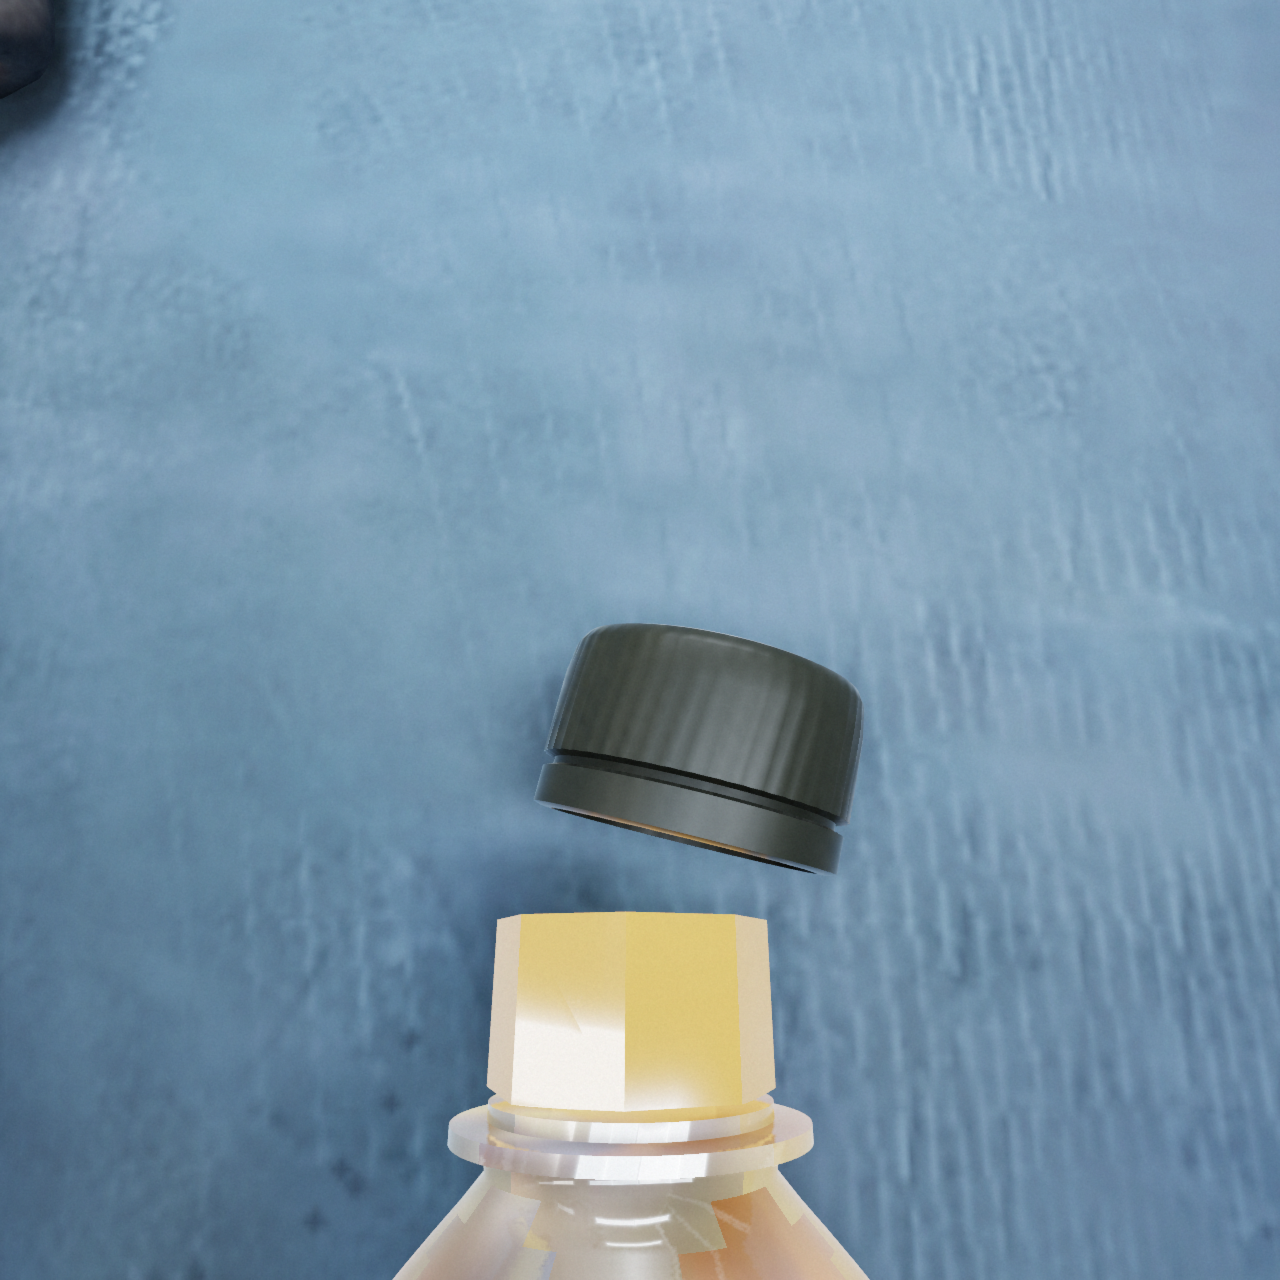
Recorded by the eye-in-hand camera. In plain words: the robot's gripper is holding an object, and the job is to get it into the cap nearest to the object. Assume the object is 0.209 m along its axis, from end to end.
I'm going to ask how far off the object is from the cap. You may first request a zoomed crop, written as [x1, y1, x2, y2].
[410, 600, 1090, 1280]
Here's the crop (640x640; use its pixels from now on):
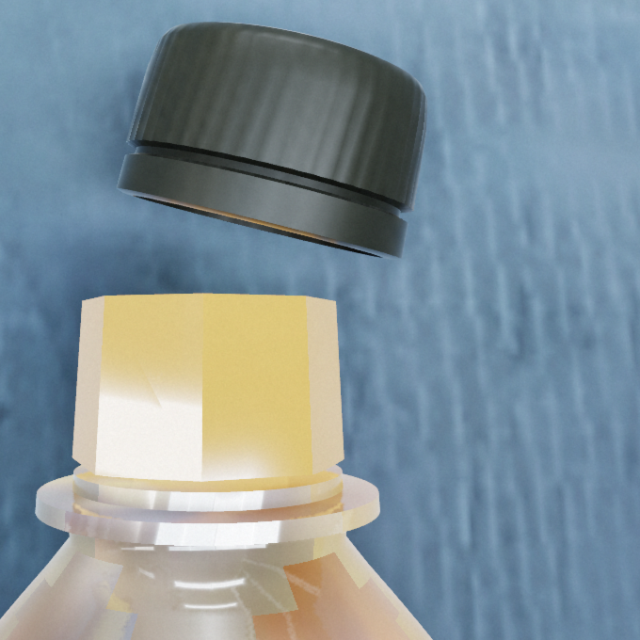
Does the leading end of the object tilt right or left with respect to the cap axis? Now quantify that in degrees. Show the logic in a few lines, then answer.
Leading end at [208, 300]
20 mm back along its center line: [208, 545]
If it were straight, that would be at [155, 529]
The difference has a component of 55.1 px right
At about 11.48 px/mm, that's 55.1 / 11.48 = 4.8 mm
Its tail end leans asin(4.8 / 20) = 14° that way, so its leading end points left
Answer: Left, 14°
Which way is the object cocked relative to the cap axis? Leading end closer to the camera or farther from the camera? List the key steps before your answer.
If it were straight, the object would be seen about 94° from end-on
It's seen about 87° from end-on
Its tail end leans 94 - 87 = 7° closer to the camera, so its leading end points farther from the camera
Answer: Farther
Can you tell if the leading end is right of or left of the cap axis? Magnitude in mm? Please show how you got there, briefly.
Leading end at [208, 300], cap at [255, 225]
Gap along the axis ≈ 7.8 mm
Pushed straight in, it lands at [227, 218]
Its miss has a component of 29.3 px left
Scale that way ≈ 10.12 px/mm
Offset = 29.3 / 10.12 = 2.9 mm
Answer: Left, 2.9 mm
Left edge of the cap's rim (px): [132, 195]
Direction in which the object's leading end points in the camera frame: [0.00, -0.93, 0.37]
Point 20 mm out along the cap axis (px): [208, 438]
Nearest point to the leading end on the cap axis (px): [237, 305]
